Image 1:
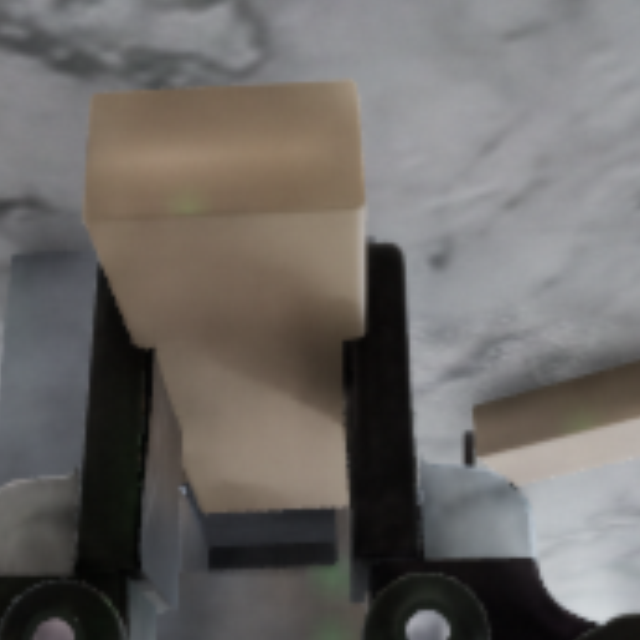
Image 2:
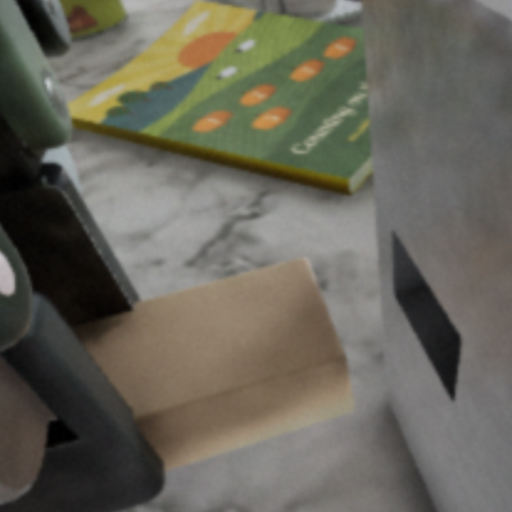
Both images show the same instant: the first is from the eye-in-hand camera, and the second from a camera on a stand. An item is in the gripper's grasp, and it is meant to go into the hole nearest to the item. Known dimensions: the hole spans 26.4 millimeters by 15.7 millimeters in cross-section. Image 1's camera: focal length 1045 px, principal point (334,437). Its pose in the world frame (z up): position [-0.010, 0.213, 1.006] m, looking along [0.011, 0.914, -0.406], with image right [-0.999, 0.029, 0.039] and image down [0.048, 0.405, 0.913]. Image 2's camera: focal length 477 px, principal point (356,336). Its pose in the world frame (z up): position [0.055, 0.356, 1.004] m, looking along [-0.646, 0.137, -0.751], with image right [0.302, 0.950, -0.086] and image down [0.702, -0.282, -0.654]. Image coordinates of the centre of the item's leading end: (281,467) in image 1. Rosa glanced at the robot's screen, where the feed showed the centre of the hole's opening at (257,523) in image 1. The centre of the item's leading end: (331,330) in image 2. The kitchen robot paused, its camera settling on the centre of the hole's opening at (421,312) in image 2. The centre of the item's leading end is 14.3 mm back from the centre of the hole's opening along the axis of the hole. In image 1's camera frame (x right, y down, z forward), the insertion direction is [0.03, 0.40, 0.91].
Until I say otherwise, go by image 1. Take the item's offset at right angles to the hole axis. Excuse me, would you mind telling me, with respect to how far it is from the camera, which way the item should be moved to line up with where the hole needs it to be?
Nearer the camera
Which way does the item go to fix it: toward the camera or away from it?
Toward the camera, 3 mm.
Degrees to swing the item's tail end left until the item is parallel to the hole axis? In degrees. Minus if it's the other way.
0
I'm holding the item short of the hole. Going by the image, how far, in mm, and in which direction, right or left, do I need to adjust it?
6 mm, left
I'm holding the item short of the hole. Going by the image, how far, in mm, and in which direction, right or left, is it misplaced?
6 mm, right
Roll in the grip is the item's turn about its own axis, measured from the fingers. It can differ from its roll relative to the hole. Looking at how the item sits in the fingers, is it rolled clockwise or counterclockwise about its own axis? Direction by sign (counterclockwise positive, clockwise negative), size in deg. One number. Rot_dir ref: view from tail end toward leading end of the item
2
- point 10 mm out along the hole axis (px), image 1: (251,502)
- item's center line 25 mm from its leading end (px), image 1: (268,395)
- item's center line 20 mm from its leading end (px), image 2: (214,364)
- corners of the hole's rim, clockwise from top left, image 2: (391,226), (462,338), (453,404), (394,294)
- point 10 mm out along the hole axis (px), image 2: (362,329)
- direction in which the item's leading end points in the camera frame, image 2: [0.95, -0.28, 0.13]
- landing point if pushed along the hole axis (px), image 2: (409,307)
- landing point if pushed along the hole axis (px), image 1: (288,499)
